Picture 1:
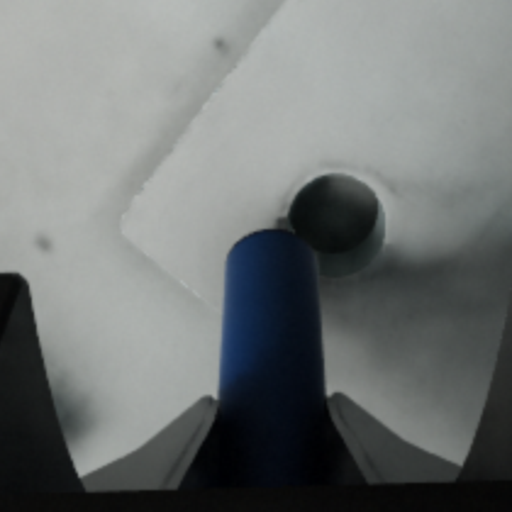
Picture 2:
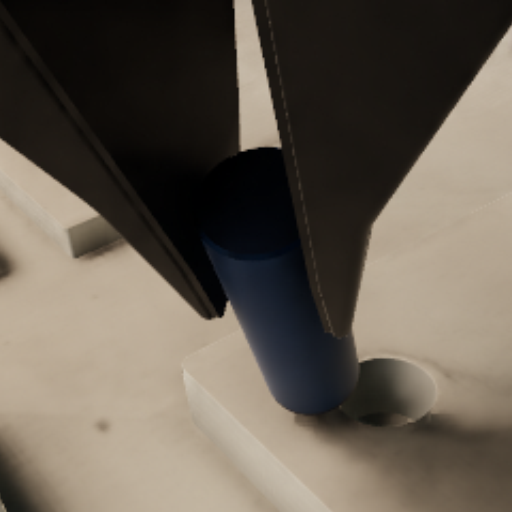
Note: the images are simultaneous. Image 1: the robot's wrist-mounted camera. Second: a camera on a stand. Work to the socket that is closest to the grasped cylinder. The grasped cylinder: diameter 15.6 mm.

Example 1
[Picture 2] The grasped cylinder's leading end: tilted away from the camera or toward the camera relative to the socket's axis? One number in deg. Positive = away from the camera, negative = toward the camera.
+24
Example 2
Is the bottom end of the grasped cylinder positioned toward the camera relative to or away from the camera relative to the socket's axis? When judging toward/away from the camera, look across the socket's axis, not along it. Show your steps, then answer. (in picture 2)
Picture 2: leading end at (312, 372), socket at (384, 390)
Picture 1: leading end at (271, 265), socket at (336, 224)
Let g be the gap along the axis, d the offset away from picture 2's camera, and s the offset to the right in picture 2
s ≈ -12.1 mm
In picture 2 it looks 2.8 mm out along the axis: 0.73 g + 0.68 d + 0.04 s = 2.8
In picture 1 it looks 4.2 mm out along the axis: 0.25 g - 0.97 d - 0.06 s = 4.2
Solving: g = 6.3 mm, d = -2.0 mm
So: toward
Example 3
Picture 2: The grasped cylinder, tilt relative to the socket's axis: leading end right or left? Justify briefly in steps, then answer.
Leading end at (312, 372)
30 mm back along its center line: (284, 282)
If it were straight, that would be at (302, 215)
The difference has a component of 16.7 px left
At about 7.21 px/mm, that's 16.7 / 7.21 = 2.3 mm
Its tail end leans asin(2.3 / 30) = 4° that way, so its leading end points right
So: right
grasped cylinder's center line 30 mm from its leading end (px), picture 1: (272, 418)
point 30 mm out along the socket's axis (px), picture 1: (346, 279)
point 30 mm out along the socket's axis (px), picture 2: (386, 242)
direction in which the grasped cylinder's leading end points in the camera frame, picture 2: [0.16, 0.39, 0.91]
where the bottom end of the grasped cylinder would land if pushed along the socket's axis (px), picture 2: (314, 400)
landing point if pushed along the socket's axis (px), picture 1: (271, 254)
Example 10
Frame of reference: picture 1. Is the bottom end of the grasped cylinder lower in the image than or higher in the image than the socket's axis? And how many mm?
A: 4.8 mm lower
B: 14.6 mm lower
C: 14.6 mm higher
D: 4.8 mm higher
A
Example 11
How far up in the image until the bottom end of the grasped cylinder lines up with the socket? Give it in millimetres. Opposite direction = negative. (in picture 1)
+4.8
